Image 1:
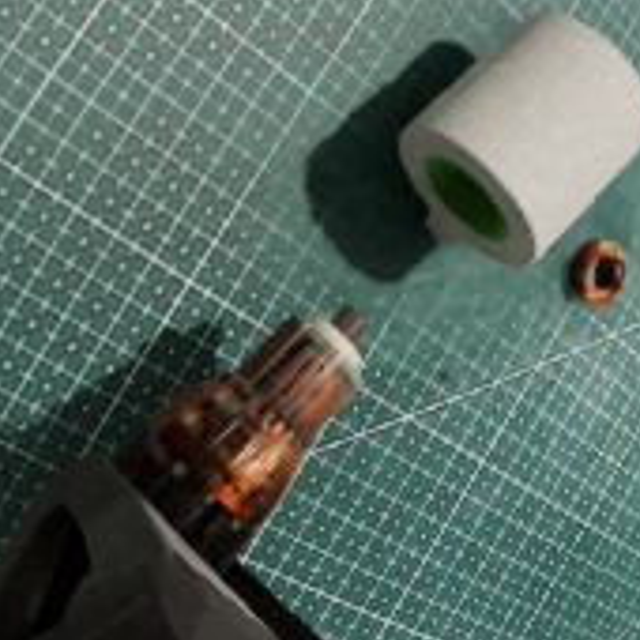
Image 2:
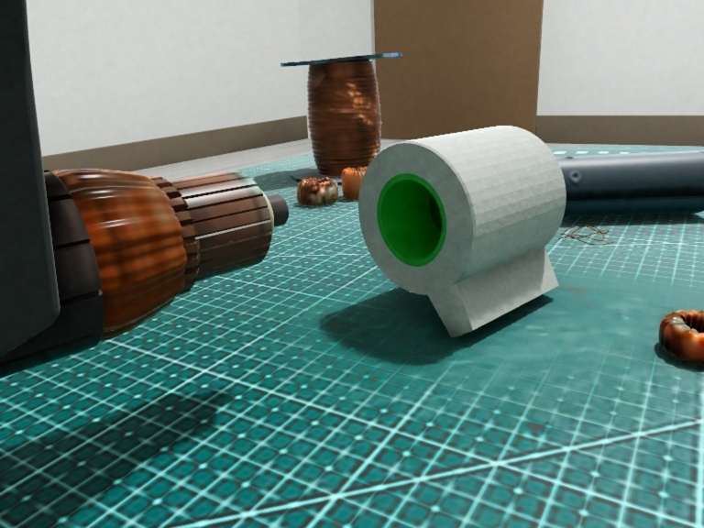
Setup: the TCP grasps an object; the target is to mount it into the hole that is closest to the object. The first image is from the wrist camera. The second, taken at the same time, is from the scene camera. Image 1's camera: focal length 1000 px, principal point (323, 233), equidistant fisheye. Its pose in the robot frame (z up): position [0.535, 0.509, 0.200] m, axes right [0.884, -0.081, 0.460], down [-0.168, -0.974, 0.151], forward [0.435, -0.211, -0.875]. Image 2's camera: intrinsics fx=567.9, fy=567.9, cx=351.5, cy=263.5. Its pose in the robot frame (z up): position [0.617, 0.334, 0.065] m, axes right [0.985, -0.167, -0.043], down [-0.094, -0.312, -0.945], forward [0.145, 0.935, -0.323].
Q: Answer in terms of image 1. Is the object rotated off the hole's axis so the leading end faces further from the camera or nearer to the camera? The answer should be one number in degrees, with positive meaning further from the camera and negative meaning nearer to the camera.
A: -0.9

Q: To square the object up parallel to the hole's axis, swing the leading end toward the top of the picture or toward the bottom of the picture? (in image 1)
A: down

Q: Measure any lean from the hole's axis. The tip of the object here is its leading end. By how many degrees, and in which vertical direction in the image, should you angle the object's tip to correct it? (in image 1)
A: 1.6° down

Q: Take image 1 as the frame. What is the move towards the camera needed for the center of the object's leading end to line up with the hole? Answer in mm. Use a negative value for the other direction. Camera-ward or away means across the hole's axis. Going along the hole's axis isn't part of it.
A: -10

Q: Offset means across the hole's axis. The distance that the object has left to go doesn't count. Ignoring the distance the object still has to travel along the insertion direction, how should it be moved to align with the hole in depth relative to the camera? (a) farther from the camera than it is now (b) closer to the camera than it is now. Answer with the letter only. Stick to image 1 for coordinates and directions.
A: a
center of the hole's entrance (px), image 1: (465, 199)
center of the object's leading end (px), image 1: (358, 315)
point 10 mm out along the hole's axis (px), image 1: (433, 230)
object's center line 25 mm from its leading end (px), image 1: (267, 409)
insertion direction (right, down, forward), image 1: [0.70, -0.66, 0.26]
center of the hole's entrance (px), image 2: (410, 220)
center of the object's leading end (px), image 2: (280, 209)
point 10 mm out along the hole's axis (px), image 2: (382, 229)
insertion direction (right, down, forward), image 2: [0.74, -0.25, 0.62]
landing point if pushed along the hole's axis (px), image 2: (399, 182)
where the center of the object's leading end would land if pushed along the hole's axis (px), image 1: (483, 192)
